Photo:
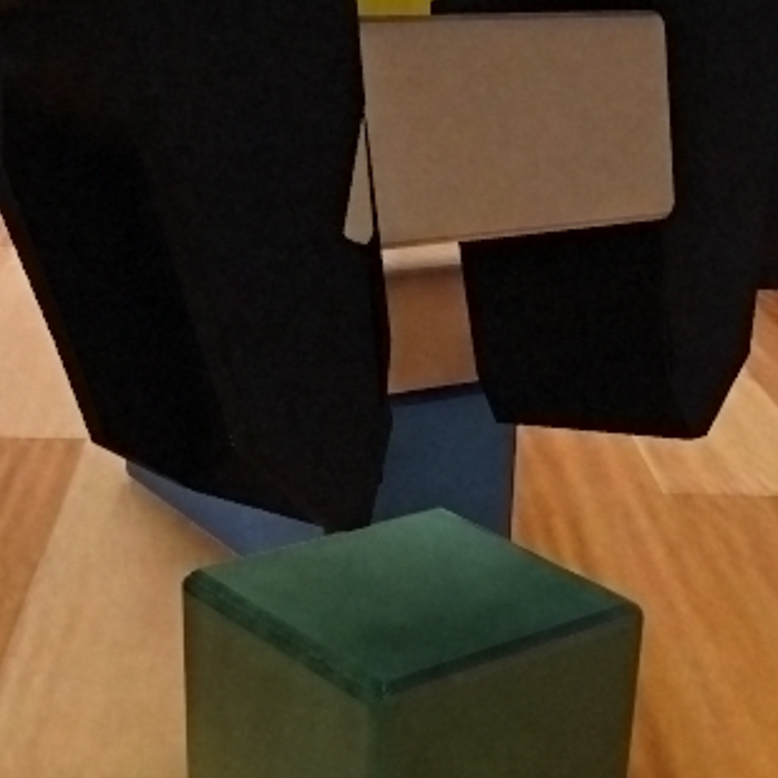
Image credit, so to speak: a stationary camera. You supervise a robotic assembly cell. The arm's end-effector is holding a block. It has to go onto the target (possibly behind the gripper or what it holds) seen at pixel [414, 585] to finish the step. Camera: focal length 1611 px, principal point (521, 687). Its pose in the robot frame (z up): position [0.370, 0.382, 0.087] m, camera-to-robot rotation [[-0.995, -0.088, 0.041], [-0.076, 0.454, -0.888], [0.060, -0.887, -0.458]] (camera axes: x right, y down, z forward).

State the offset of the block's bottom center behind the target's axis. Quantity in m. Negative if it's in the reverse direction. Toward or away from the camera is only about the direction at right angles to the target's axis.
-0.003
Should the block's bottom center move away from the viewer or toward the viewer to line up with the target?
away
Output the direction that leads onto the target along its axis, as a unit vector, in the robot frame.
[0.00, 0.00, -1.00]
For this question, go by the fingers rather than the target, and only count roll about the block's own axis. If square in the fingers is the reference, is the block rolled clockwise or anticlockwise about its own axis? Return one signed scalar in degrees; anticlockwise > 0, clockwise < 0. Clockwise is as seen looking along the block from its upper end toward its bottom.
-8
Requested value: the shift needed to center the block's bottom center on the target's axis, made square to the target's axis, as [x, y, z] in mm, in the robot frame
[-1.0, -2.8, 0.0]
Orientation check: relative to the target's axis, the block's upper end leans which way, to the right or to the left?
left
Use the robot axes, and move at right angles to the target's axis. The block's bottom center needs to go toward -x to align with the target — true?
yes
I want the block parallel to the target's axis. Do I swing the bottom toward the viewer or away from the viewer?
away
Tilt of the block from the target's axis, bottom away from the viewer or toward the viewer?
toward
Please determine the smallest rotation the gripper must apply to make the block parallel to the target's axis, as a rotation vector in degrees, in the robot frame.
[-8, -8, 0]
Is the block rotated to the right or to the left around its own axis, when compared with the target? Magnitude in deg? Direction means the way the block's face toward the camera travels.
6 deg left
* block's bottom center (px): (407, 237)
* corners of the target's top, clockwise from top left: (175, 567), (441, 501), (653, 603), (377, 695)
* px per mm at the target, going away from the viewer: 4.6
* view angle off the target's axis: 66 deg
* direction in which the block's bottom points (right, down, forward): [0.07, 0.95, 0.31]
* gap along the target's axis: 0.031 m
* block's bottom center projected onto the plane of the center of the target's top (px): (397, 597)
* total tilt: 12 deg
